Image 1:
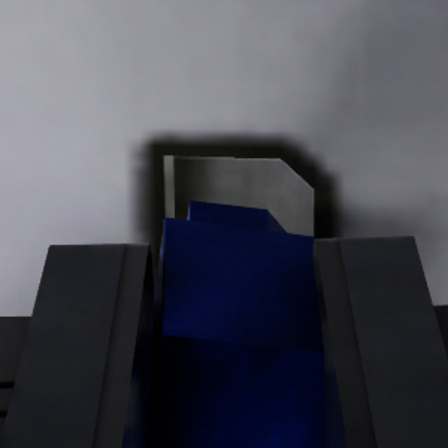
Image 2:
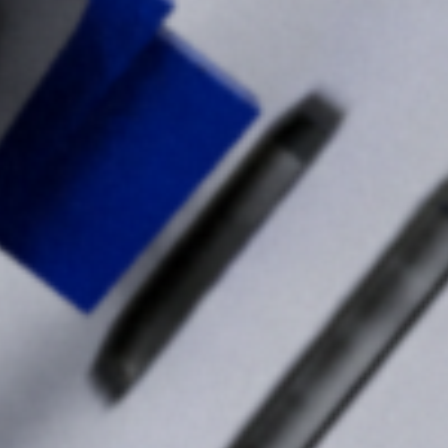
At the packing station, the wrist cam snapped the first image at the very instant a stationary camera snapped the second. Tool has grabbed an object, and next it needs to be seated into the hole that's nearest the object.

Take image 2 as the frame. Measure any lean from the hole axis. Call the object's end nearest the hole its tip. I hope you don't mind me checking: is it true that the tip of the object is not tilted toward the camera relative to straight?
No

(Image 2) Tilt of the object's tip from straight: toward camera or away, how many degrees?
Toward, 4°

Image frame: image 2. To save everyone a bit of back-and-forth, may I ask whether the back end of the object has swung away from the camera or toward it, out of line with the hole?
Away

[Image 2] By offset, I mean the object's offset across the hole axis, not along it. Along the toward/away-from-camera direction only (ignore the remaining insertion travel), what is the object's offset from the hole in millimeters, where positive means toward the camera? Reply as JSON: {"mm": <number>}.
{"mm": 1}

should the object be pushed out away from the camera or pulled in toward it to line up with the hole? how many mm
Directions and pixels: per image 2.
pushed out away from the camera, 1 mm

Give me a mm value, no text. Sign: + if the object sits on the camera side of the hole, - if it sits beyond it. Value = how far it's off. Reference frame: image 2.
1
